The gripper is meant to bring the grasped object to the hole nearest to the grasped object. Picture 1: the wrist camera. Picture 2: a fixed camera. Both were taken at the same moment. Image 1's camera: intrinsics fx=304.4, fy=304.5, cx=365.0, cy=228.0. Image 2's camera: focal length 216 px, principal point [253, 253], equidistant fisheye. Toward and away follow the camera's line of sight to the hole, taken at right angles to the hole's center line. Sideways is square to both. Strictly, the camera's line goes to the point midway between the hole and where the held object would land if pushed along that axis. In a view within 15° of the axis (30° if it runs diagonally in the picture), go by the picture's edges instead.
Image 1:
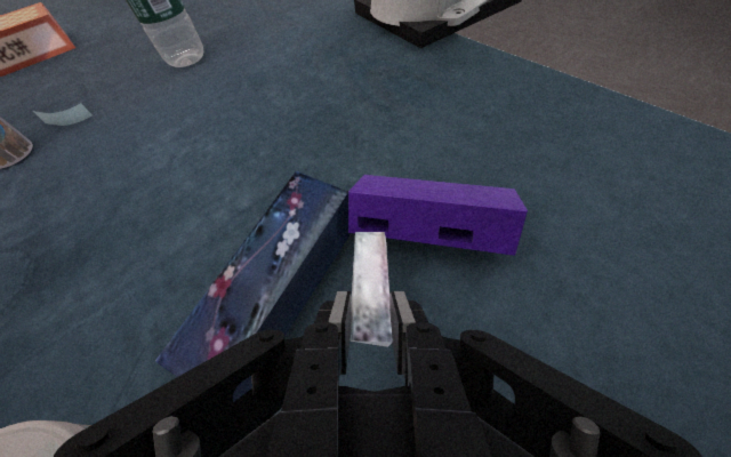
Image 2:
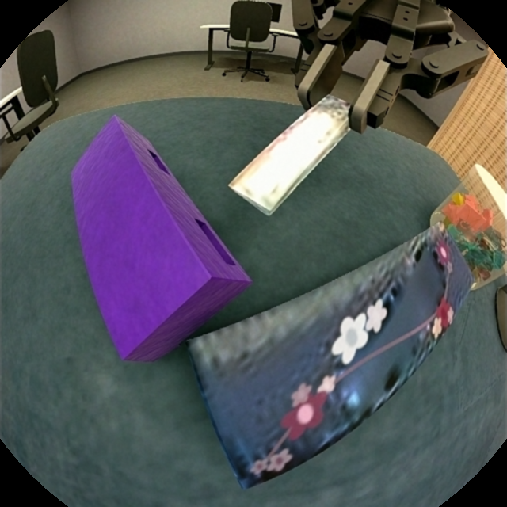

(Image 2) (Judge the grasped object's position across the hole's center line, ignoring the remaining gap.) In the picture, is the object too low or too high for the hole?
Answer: It's too high in the picture.
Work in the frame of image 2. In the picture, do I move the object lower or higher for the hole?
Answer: Move it lower in the picture.
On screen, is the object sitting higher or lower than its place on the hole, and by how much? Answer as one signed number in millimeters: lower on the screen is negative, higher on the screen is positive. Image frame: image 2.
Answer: +2.1 mm
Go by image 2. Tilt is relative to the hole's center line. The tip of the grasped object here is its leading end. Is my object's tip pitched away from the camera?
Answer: No.
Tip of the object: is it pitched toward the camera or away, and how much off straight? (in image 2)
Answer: Toward, 18.2°
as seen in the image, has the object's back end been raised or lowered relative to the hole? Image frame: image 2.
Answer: it's been raised.
